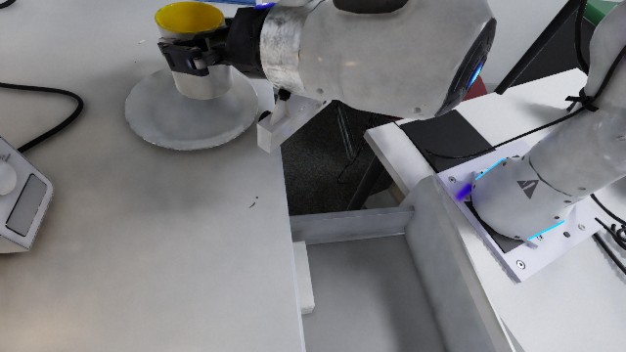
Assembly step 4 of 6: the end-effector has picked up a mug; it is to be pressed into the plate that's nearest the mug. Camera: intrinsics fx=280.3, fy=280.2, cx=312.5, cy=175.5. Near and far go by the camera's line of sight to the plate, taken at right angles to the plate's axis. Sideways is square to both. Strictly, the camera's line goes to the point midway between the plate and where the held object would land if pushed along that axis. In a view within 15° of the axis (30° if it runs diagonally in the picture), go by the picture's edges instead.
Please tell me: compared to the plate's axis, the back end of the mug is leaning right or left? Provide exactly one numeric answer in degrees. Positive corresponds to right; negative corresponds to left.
-1

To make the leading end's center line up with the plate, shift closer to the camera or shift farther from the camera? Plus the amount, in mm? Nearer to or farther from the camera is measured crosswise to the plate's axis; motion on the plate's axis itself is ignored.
20 mm closer

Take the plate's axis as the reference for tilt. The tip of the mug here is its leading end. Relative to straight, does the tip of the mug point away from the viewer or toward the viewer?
toward

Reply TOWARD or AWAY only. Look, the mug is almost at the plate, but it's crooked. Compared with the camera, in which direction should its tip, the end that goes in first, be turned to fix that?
AWAY

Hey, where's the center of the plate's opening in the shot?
(195, 101)

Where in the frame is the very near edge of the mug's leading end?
(209, 99)

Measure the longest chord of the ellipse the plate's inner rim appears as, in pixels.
130

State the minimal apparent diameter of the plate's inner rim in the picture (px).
83

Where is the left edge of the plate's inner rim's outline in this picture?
(126, 109)

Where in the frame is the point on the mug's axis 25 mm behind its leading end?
(201, 67)

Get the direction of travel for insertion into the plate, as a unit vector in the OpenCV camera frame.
[-0.14, 0.56, 0.82]

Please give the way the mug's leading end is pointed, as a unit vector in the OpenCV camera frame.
[-0.11, 0.59, 0.80]

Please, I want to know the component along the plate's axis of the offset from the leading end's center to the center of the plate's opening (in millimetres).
16

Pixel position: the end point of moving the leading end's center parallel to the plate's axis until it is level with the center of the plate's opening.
(207, 91)

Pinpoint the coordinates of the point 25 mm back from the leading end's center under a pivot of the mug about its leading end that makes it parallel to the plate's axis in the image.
(202, 68)
